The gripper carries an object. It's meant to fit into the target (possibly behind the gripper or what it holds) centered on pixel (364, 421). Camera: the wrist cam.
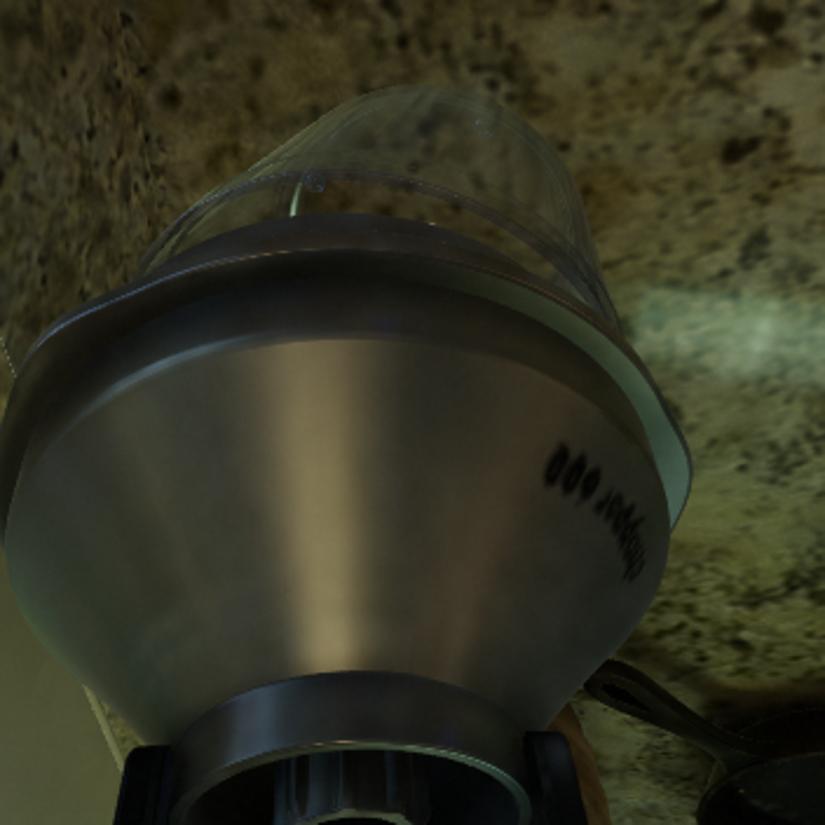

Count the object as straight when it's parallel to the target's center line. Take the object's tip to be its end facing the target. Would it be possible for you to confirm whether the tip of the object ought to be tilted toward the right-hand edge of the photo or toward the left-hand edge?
It ought to be tilted toward the right-hand edge.

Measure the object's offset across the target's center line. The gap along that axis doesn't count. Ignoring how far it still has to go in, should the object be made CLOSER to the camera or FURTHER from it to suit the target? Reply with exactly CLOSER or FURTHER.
FURTHER

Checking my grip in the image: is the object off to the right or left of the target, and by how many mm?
Left, 3 mm

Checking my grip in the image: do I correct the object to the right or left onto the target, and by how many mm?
Right, 3 mm
